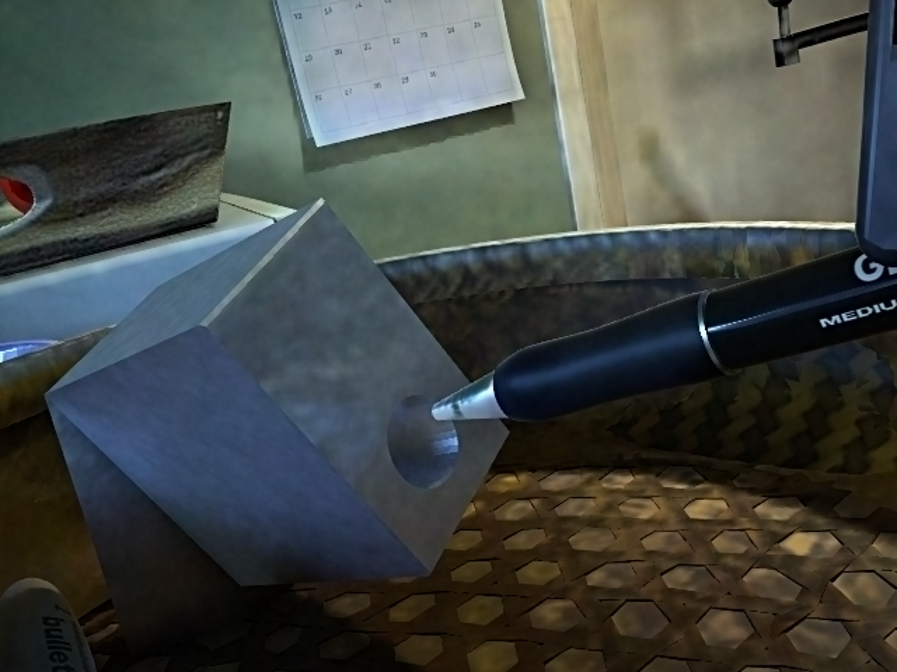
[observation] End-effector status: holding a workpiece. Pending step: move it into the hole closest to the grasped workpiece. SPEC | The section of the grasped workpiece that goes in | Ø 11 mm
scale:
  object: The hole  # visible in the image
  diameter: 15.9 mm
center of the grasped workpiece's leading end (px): (437, 412)
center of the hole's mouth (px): (423, 441)
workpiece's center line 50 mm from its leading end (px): (737, 327)
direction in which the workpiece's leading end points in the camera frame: [-0.75, 0.26, 0.61]
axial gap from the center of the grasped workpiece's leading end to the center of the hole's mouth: 9.9 mm
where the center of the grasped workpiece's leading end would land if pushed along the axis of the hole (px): (396, 421)
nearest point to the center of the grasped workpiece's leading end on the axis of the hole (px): (465, 432)
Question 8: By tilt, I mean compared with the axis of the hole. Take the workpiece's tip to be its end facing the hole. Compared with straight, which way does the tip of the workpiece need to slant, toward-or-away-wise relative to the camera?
Away from the camera
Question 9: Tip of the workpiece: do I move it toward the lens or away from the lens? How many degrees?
Away from the lens, 6°
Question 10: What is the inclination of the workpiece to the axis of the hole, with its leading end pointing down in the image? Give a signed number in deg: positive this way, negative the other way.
+2
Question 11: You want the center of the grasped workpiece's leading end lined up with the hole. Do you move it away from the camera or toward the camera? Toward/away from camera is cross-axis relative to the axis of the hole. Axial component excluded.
away
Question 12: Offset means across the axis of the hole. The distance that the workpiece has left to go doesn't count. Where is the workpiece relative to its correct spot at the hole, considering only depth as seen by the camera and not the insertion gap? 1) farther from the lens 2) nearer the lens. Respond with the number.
2
